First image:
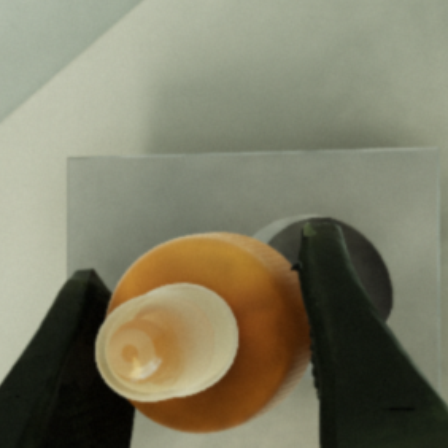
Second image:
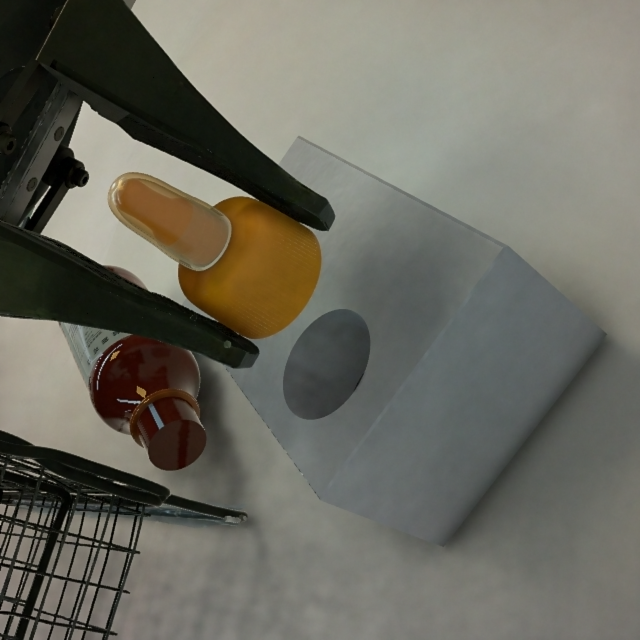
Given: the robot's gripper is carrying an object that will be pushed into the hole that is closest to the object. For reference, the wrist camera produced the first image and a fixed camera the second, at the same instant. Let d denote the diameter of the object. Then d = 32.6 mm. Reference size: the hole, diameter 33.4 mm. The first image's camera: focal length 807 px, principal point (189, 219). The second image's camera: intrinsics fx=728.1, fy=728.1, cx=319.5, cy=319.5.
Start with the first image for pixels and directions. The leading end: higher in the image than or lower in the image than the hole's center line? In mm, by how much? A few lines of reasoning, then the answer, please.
Leading end at (221, 326), hole at (307, 297)
Gap along the axis ≈ 27.2 mm
Pushed straight in, it lands at (250, 311)
Its miss has a component of 15.6 px toward the bottom of the picture
Scale that way ≈ 4.9 px/mm
Offset = 15.6 / 4.9 = 3.2 mm
=> 3.2 mm lower
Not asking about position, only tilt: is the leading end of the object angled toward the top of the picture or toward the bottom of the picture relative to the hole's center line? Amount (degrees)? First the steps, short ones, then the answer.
Leading end at (221, 326)
30 mm back along its center line: (171, 332)
If it were straight, that would be at (173, 351)
The difference has a component of 19.1 px toward the top of the picture
At about 7.27 px/mm, that's 19.1 / 7.27 = 2.6 mm
Its back end leans asin(2.6 / 30) = 5° that way, so its leading end points toward the bottom of the picture
=> 5° down
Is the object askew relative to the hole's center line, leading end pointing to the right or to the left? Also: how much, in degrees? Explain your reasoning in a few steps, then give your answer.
Leading end at (221, 326)
30 mm back along its center line: (171, 332)
If it were straight, that would be at (173, 351)
The difference has a component of 2.7 px to the left
At about 6.98 px/mm, that's 2.7 / 6.98 = 0.4 mm
Its back end leans asin(0.4 / 30) = 1° that way, so its leading end points to the right
=> 1° right
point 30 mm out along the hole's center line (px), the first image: (287, 311)
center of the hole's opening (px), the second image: (324, 362)
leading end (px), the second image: (274, 281)
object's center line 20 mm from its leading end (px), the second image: (218, 247)
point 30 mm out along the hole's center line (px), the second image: (244, 319)
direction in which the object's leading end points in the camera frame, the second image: [0.64, 0.38, 0.67]
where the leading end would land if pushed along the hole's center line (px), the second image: (343, 324)
